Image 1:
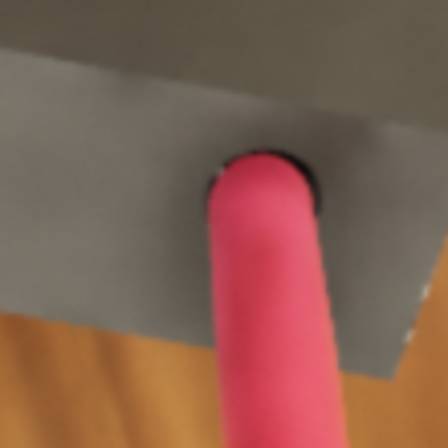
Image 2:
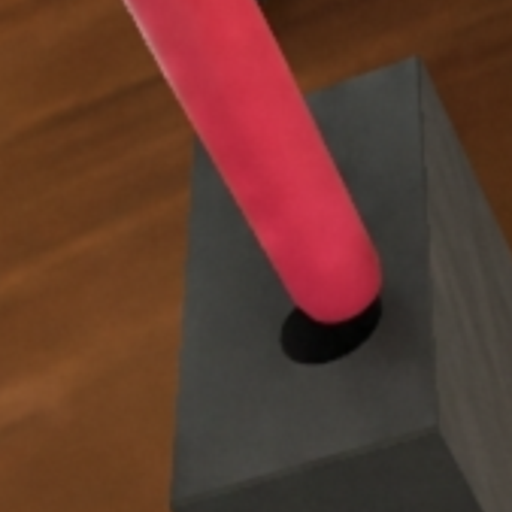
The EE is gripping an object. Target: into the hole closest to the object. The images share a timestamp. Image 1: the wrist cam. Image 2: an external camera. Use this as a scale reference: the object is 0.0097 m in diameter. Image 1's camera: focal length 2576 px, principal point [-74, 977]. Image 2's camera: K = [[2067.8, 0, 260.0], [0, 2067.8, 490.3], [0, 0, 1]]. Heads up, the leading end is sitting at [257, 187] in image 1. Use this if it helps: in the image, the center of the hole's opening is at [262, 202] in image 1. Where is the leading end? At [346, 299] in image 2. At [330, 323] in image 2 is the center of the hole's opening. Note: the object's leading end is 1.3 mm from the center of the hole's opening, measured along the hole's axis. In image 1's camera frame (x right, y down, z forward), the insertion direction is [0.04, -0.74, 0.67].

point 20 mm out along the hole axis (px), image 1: [274, 331]
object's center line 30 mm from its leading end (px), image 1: [278, 381]
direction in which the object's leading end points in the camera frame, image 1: [0.03, -0.73, 0.68]
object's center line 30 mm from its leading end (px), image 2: [217, 52]
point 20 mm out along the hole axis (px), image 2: [242, 167]
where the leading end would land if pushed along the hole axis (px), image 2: [351, 308]
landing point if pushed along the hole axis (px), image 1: [257, 179]

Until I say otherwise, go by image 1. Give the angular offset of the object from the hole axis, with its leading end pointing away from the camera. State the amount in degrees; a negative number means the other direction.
1

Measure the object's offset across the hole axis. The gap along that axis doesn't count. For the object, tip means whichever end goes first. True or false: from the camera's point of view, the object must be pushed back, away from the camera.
True

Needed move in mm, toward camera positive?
-2 mm

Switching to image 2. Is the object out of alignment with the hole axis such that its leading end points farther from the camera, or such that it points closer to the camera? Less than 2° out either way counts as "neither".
neither

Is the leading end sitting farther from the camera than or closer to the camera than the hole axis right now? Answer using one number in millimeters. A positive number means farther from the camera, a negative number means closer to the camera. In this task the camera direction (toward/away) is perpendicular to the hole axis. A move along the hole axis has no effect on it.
0
